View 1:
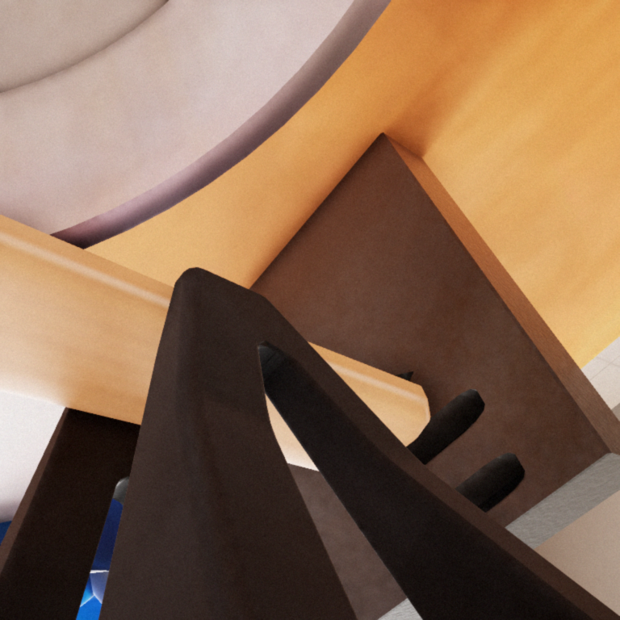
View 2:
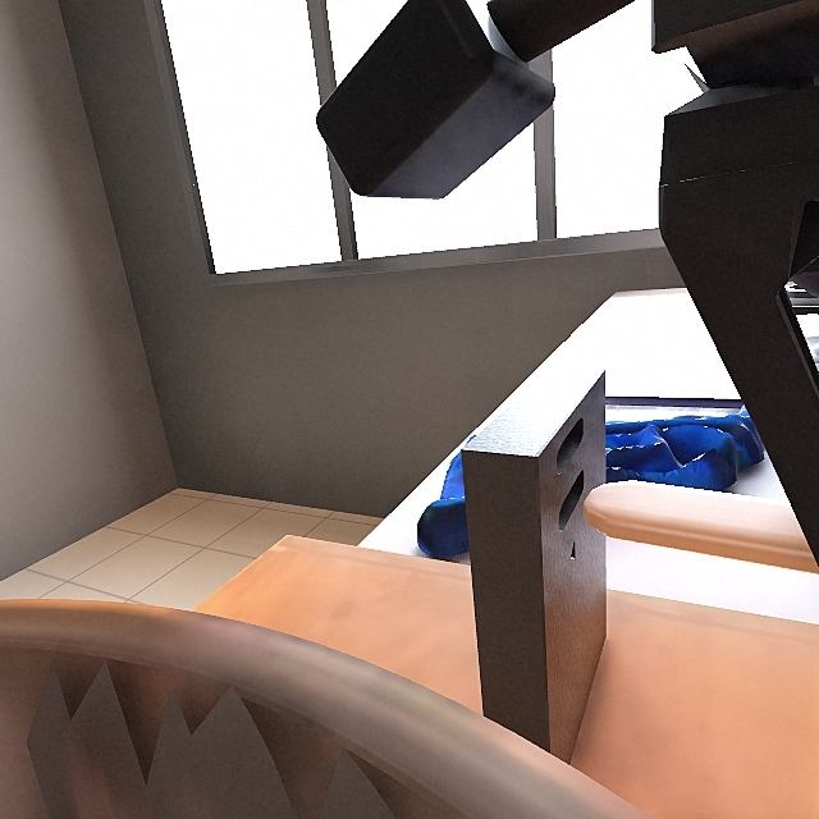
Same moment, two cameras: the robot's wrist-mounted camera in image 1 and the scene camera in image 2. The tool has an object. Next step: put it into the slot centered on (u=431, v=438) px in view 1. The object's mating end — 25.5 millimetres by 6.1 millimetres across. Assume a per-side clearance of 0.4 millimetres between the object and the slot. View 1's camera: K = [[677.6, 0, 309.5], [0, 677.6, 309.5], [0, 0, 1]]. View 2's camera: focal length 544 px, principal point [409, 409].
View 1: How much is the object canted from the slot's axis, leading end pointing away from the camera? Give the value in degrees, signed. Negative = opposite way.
4
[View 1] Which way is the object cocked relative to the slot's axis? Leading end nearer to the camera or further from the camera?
further
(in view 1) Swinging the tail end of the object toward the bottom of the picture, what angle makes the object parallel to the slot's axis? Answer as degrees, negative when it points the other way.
1
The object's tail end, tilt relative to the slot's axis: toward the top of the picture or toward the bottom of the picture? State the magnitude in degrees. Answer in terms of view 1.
up, 1 deg
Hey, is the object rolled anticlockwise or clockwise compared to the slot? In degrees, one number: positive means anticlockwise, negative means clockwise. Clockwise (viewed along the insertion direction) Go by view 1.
-2
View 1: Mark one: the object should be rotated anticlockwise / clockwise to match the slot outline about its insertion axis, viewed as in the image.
anticlockwise
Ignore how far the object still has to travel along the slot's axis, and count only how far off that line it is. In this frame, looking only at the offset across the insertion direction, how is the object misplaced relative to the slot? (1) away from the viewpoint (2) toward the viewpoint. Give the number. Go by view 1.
1
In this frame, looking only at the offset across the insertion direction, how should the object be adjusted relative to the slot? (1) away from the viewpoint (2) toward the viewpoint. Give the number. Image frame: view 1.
2
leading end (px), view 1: [400, 439]
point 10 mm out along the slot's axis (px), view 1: [397, 429]
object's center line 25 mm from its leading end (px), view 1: [313, 414]
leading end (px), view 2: [588, 502]
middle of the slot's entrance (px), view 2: [572, 499]
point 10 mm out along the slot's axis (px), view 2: [615, 504]
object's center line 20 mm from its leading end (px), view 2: [676, 513]
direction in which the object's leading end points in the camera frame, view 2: [-0.84, -0.04, 0.55]
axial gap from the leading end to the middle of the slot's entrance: 2.8 mm
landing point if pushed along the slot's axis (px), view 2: [577, 500]
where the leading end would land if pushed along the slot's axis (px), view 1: [409, 441]
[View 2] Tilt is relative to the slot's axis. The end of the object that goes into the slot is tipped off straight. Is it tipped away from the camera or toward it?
away
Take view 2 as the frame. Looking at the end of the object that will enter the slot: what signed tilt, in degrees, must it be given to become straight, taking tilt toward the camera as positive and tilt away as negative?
4°
